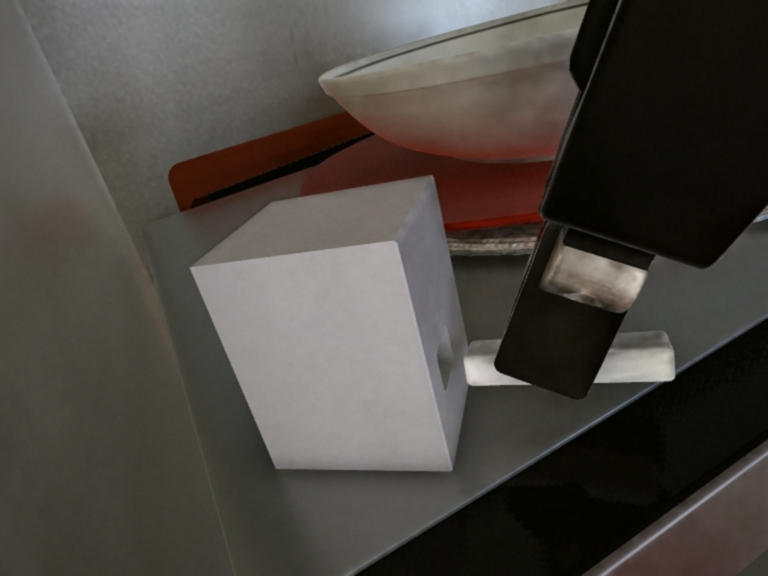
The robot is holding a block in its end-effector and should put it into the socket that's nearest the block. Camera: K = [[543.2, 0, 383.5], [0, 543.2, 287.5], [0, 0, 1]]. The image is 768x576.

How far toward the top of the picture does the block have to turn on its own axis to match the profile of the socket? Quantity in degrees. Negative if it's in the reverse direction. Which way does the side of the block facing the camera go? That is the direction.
-10
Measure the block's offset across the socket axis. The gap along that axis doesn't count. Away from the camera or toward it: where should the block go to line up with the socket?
Toward it
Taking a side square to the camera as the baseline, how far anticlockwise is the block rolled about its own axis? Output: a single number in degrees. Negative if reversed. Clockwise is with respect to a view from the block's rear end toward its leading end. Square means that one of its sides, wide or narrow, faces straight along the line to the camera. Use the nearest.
+25
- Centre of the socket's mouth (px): x=445, y=356
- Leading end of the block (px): x=468, y=362
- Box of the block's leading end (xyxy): [461, 339, 474, 387]
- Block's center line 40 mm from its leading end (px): x=635, y=356
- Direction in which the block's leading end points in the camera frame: [-0.93, 0.09, 0.35]
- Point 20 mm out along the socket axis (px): x=524, y=352
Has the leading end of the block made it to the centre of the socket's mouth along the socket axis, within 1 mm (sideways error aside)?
No
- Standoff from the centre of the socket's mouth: 5 mm
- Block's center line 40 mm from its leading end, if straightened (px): x=634, y=354
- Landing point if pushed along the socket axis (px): x=449, y=363
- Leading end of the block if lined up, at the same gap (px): x=465, y=355
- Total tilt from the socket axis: 2 degrees
